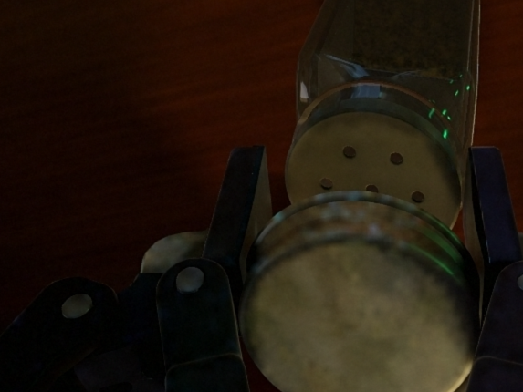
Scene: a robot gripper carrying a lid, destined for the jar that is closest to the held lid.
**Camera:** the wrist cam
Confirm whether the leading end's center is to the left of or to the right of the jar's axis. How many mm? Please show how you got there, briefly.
Leading end at (363, 291), jar at (370, 191)
Gap along the axis ≈ 33.9 mm
Pushed straight on, it lands at (379, 193)
Its miss has a component of 8.9 px to the right
Scale that way ≈ 4.33 px/mm
Offset = 8.9 / 4.33 = 2.1 mm
Answer: Right, 2.1 mm
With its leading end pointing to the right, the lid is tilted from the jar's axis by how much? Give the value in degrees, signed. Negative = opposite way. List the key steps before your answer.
Leading end at (363, 291)
10 mm back along its center line: (362, 327)
If it were straight, that would be at (357, 327)
The difference has a component of 5.0 px to the right
At about 5.48 px/mm, that's 5.0 / 5.48 = 0.9 mm
Its tail end leans asin(0.9 / 10) = 5° that way, so its leading end points to the left
Answer: -5
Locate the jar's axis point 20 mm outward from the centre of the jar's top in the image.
(361, 244)
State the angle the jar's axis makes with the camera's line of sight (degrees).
34 degrees
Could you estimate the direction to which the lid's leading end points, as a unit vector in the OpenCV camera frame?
[0.04, -0.49, 0.87]
